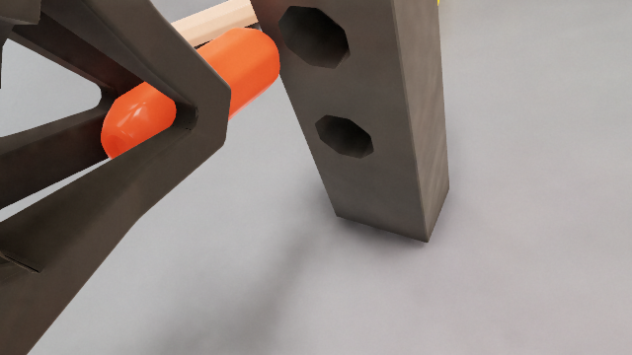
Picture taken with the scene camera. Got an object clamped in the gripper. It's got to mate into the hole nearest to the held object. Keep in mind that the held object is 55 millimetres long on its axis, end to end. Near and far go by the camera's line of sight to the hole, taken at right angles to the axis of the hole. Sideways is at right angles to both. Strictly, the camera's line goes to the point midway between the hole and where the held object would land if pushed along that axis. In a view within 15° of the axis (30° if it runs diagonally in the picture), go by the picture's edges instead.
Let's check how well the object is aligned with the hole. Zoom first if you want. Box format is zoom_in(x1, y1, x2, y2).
zoom_in(100, 0, 440, 340)
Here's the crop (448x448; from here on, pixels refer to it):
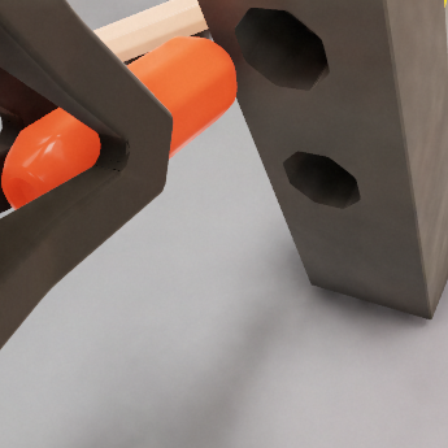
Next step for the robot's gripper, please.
Tilt the object's rear end 12° right and 15° farther from the camera, pivoting on its leading end. Move the object 10 mm right and 9 mm closer to the camera. Then slide it straight in.
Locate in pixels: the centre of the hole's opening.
(281, 51)
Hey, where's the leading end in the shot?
(214, 66)
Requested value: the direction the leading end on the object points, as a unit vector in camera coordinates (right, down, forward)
[0.48, -0.56, 0.68]
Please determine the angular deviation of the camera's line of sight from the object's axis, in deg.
42°
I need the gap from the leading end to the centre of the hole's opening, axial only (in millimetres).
7 mm
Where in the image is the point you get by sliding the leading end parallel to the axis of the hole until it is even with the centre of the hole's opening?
(228, 45)
